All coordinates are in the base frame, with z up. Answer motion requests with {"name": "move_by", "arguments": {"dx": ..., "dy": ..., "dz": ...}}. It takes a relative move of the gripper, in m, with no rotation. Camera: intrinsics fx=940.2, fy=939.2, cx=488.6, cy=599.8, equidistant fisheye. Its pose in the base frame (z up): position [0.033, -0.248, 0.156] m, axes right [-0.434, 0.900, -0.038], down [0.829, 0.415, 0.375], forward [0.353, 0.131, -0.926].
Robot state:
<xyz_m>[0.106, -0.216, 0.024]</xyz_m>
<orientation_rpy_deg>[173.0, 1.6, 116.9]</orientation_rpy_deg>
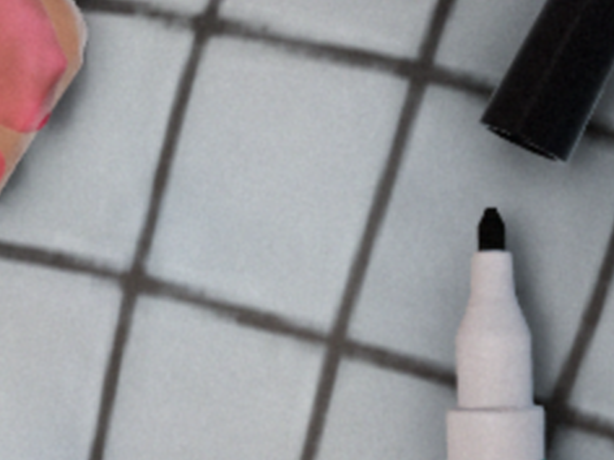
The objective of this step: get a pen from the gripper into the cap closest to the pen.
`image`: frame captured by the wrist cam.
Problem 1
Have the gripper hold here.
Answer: {"name": "move_by", "arguments": {"dx": 0.000, "dy": 0.000, "dz": 0.000}}
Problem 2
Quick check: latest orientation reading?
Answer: [173.0, 1.6, 116.9]
